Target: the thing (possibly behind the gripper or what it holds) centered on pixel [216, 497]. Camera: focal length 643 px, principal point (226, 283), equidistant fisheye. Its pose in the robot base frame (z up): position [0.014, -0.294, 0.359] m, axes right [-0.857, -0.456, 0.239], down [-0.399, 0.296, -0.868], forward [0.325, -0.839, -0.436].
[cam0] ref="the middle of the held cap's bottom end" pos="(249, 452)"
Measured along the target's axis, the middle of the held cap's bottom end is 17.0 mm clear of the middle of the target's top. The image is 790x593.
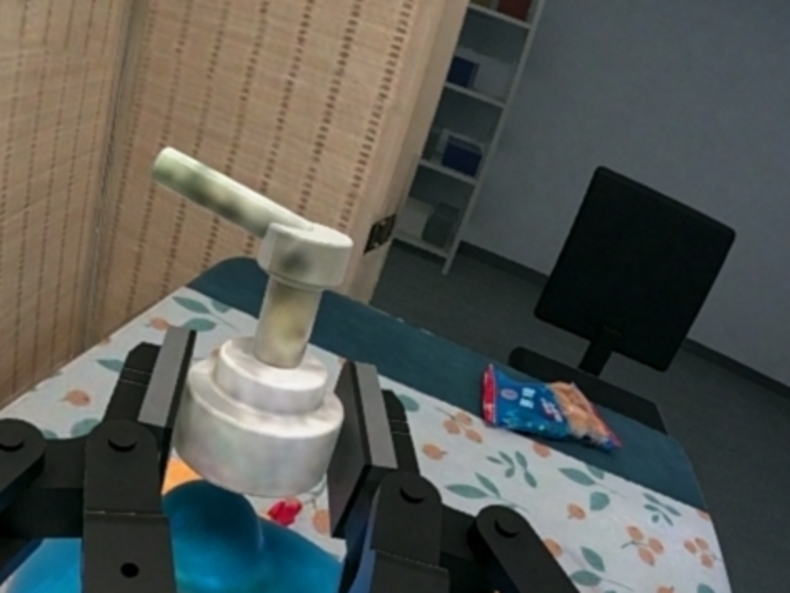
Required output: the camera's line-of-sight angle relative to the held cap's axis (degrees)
59 degrees
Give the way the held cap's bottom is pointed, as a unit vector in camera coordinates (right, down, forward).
[-0.22, 0.93, 0.29]
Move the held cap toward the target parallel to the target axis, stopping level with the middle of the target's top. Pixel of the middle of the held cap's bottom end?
(231, 501)
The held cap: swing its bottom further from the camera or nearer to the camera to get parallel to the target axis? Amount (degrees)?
further, 9 degrees
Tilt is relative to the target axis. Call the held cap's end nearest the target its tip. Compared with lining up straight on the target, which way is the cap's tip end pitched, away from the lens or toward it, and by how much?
Toward the lens, 9°
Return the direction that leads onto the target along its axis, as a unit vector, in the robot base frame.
[0.00, 0.00, -1.00]
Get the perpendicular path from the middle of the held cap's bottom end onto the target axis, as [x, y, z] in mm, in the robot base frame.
[3.4, 1.2, 0.0]
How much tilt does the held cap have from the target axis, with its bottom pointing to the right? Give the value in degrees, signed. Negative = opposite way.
3
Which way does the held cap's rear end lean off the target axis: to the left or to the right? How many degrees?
left, 3 degrees
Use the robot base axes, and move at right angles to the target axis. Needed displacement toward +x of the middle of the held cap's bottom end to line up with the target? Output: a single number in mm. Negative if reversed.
3.4
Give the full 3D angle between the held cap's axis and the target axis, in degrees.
9 degrees
